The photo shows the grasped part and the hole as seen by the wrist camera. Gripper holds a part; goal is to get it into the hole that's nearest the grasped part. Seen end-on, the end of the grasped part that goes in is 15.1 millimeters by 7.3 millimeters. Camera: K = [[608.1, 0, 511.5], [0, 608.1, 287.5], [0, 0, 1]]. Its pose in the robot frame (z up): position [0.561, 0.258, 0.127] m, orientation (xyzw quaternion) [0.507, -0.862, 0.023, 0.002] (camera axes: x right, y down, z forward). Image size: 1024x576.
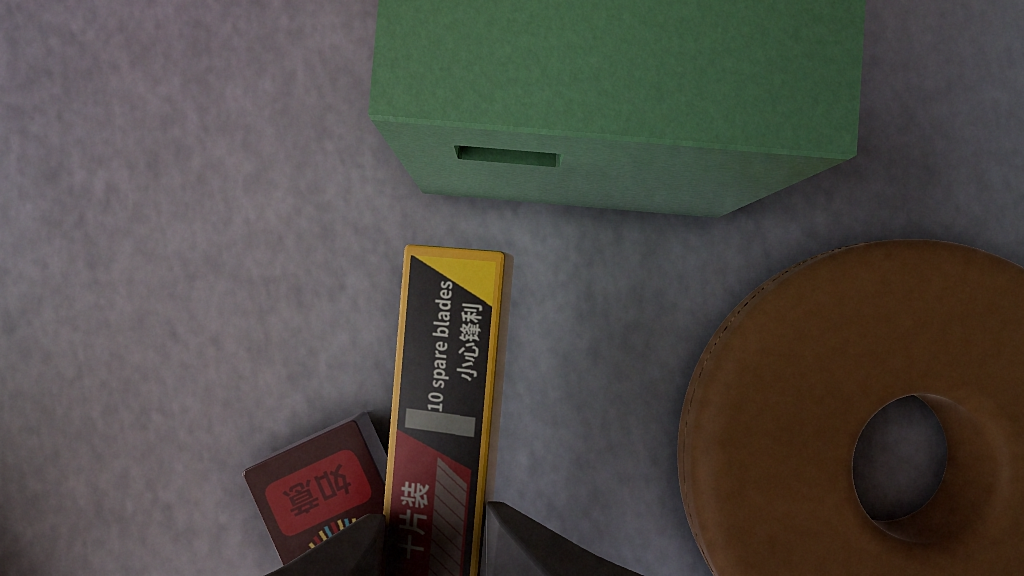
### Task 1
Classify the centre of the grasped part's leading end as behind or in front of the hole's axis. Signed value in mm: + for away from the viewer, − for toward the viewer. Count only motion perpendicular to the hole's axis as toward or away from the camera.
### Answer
0
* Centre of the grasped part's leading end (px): (460, 248)
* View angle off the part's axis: 88°
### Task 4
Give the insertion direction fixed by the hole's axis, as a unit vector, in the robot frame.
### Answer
[0.83, -0.56, 0.00]
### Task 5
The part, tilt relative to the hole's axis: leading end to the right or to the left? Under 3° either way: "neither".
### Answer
neither
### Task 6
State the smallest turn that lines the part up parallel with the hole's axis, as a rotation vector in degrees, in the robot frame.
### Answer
[2, 3, 0]
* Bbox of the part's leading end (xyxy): [403, 243, 515, 253]
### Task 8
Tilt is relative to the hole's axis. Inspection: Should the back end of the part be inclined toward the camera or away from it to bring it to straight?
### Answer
The back end should be inclined 4° toward the camera.
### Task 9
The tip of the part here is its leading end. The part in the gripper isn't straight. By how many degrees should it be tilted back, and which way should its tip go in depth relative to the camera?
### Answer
4°, tip away from the camera
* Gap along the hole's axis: 15 mm
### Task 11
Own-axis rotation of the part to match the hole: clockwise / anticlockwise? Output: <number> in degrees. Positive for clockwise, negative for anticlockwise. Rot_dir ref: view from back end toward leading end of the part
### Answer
11
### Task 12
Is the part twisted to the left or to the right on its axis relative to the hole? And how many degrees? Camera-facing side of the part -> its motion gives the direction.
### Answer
Left, 11°
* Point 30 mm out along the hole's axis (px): (492, 356)
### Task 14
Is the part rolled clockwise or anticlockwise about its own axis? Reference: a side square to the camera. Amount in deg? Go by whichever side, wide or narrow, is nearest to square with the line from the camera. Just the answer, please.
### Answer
Anticlockwise, 16°
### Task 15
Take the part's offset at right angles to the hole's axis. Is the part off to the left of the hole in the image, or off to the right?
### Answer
It's off to the left.
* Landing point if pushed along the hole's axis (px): (468, 152)
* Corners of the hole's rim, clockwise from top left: (453, 144), (564, 154), (559, 167), (457, 159)
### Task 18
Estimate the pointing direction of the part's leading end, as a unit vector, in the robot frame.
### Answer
[0.83, -0.56, 0.06]
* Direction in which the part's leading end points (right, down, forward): [0.08, -1.00, -0.02]
